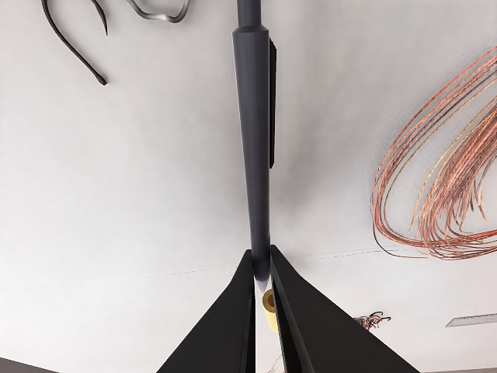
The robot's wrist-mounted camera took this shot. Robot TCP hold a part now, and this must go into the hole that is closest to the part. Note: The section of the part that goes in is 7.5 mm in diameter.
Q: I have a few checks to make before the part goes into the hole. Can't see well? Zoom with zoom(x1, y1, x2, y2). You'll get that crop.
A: zoom(190, 240, 290, 340)
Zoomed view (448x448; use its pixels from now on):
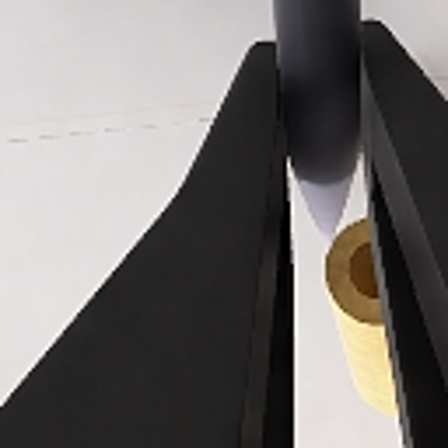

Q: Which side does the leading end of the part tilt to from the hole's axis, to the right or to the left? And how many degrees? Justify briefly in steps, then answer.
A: Leading end at (327, 241)
50 mm back along its center line: (320, 30)
If it were straight, that would be at (275, 38)
The difference has a component of 46.1 px to the right
At about 9.6 px/mm, that's 46.1 / 9.6 = 4.8 mm
Its rear end leans asin(4.8 / 50) = 6° that way, so its leading end points to the left
Final answer: 6° left

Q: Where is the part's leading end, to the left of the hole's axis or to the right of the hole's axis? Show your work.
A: Leading end at (327, 241), hole at (376, 269)
Gap along the axis ≈ 14.8 mm
Pushed straight in, it lands at (338, 283)
Its miss has a component of 39.7 px to the left
Scale that way ≈ 6.75 px/mm
Offset = 39.7 / 6.75 = 5.9 mm
Final answer: left
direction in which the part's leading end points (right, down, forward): [0.06, 0.77, 0.64]
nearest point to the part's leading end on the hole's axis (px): (368, 226)
